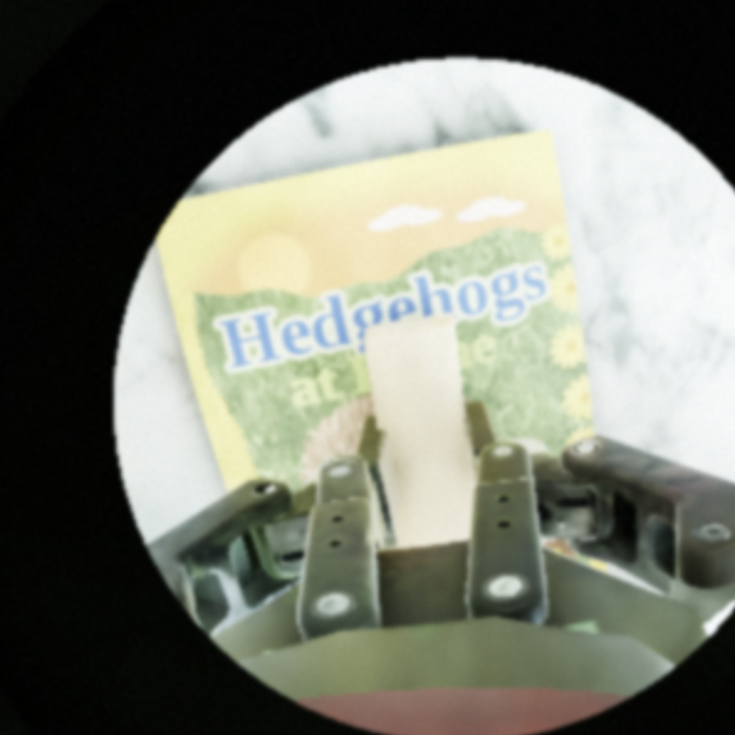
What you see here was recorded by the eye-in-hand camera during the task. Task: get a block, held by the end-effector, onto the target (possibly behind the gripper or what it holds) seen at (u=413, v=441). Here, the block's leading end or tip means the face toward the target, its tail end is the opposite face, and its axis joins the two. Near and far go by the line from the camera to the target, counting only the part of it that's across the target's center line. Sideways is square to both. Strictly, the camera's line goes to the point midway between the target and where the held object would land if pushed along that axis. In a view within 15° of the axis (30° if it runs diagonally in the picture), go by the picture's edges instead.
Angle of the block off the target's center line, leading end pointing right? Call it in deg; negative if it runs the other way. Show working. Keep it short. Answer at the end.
Leading end at [426, 435]
10 mm back along its center line: [426, 449]
If it were straight, that would be at [434, 448]
The difference has a component of 6.5 px left
At about 3.43 px/mm, that's 6.5 / 3.43 = 1.9 mm
Its tail end leans asin(1.9 / 10) = 11° that way, so its leading end points right
Answer: 11

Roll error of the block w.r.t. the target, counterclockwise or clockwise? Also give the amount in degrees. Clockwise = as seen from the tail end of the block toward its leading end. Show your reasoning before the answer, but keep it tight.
Across its leading end, its midline runs from [386, 440] to [467, 430]
Matched to the target, that would run from [386, 442] to [466, 428]
So it's rolled about 4° clockwise
Answer: 4° clockwise

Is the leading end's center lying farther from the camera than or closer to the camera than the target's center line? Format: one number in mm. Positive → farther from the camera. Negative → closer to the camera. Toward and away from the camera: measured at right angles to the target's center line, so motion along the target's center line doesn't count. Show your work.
Leading end at [426, 435], target at [413, 441]
Gap along the axis ≈ 15.1 mm
Pushed straight on, it lands at [416, 418]
Its miss has a component of 19.3 px closer to the camera
Scale that way ≈ 2.72 px/mm
Offset = 19.3 / 2.72 = 7.1 mm
Answer: -7.1

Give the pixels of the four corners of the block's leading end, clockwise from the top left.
[368, 322], [452, 312], [479, 532], [403, 541]

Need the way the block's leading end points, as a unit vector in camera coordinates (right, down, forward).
[-0.01, -0.09, 1.00]

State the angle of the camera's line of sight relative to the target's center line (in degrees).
26

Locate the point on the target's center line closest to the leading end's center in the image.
[423, 460]
